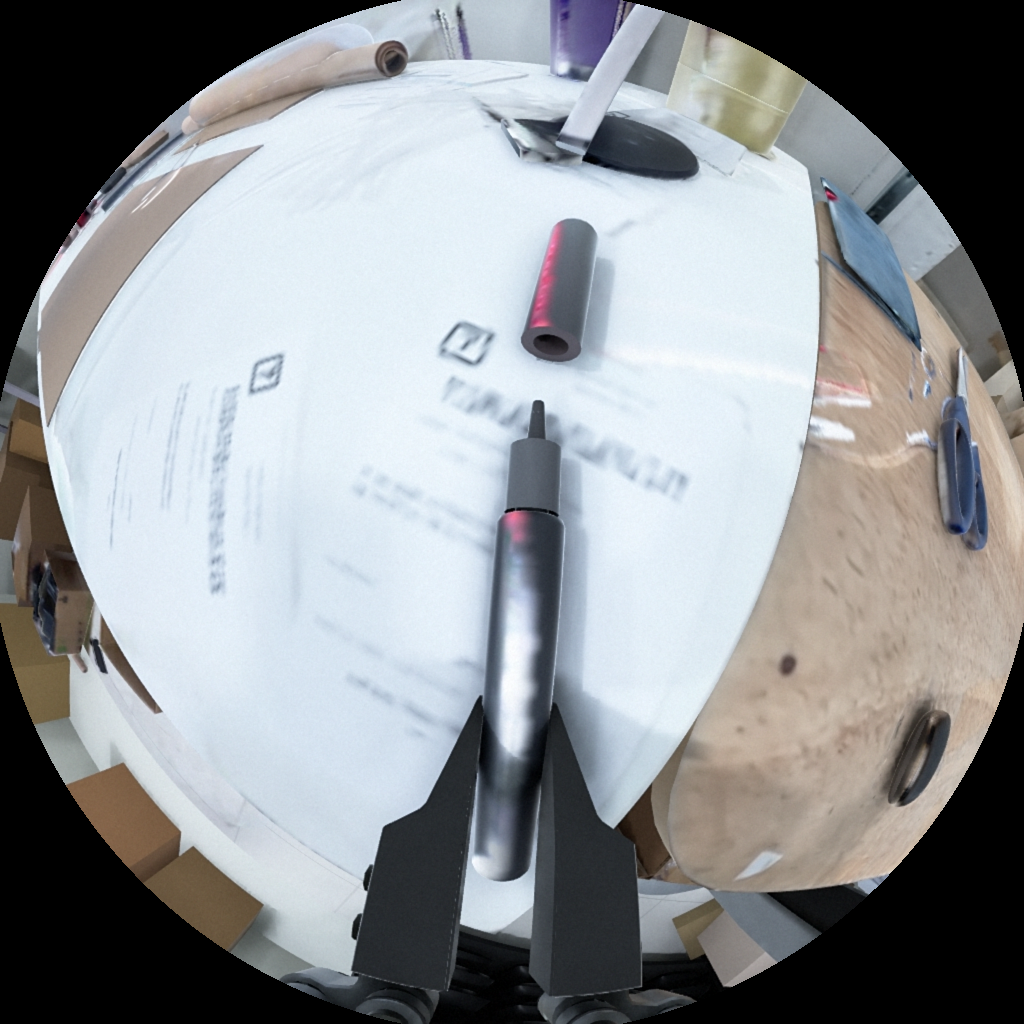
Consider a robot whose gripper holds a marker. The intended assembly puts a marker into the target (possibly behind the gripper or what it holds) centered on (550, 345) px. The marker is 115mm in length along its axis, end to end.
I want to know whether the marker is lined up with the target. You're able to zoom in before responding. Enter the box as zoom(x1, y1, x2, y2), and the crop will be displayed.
zoom(400, 300, 650, 550)
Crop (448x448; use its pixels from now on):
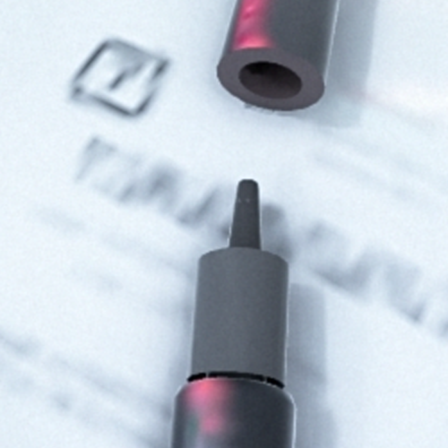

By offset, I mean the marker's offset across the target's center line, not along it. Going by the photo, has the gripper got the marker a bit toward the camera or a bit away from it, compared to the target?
A bit away from the camera, 2 mm.

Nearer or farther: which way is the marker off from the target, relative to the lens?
Farther

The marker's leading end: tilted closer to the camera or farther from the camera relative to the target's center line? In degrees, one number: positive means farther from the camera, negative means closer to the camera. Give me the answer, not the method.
6

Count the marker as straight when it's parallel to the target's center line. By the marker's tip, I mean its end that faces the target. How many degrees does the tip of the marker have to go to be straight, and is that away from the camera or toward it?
6°, toward the camera

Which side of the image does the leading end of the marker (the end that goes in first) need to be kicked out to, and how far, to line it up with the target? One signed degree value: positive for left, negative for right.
-8°
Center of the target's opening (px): [270, 80]
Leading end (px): [248, 182]
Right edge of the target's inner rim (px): [302, 88]
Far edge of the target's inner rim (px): [266, 97]
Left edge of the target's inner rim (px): [238, 74]
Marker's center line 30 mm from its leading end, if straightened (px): [199, 403]
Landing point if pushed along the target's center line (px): [268, 88]
